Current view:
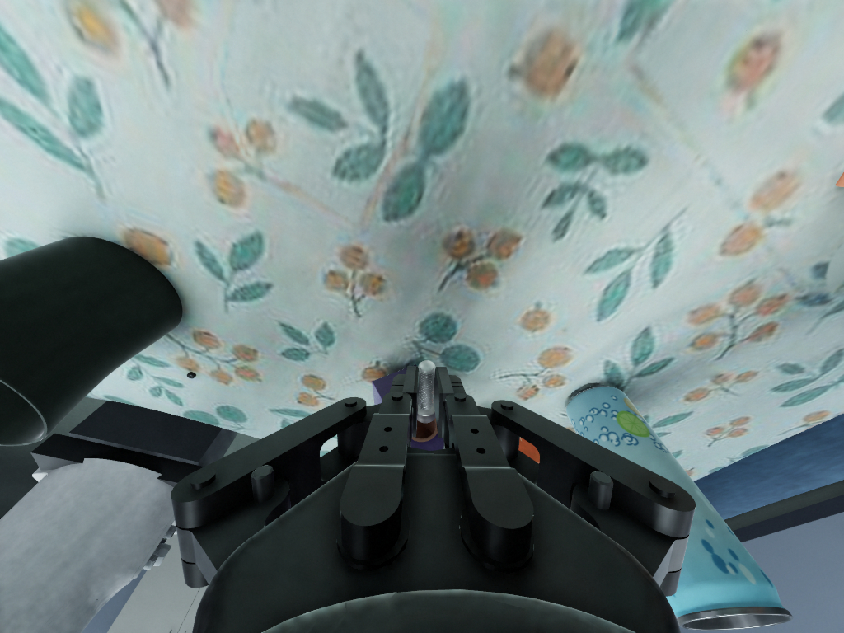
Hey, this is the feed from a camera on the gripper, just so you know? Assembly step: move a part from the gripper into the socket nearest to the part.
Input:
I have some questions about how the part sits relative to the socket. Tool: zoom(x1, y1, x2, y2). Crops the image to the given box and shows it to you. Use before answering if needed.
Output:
zoom(370, 340, 490, 460)
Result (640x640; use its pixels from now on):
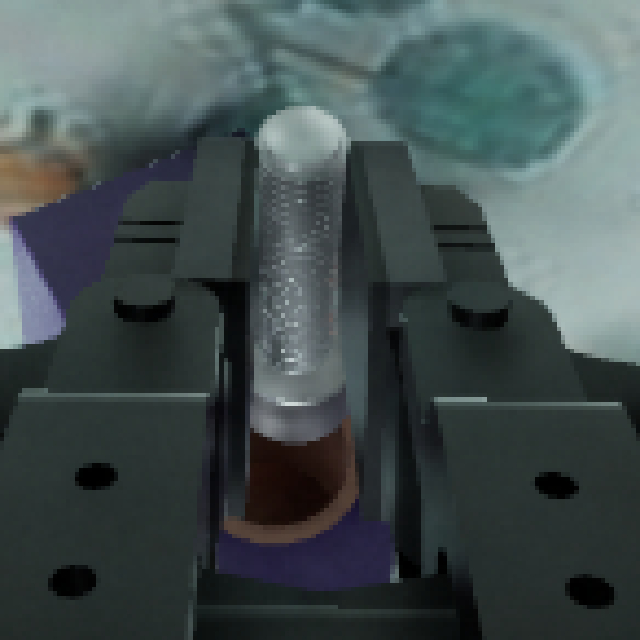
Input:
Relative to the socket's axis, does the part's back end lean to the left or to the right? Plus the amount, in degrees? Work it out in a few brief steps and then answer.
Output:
Leading end at (293, 384)
50 mm back along its center line: (302, 138)
If it were straight, that would be at (310, 99)
The difference has a component of 6.0 px to the left
At about 9.27 px/mm, that's 6.0 / 9.27 = 0.6 mm
Its back end leans asin(0.6 / 50) = 1° that way, so its leading end points to the right
Answer: 1° left
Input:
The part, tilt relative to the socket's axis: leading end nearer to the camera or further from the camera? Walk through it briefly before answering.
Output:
If it were straight, the part would be seen about 36° from end-on
It's seen about 29° from end-on
Its back end leans 36 - 29 = 7° nearer to the camera, so its leading end points further from the camera
Answer: Further
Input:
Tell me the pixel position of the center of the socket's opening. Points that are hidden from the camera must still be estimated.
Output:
(273, 453)
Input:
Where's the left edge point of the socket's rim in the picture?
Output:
(196, 448)
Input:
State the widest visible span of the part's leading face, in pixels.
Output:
129
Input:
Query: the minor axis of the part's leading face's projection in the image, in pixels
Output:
120
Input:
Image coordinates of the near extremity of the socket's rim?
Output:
(268, 526)
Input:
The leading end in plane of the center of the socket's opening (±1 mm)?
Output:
No
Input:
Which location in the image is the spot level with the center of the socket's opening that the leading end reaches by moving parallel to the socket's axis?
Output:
(289, 451)
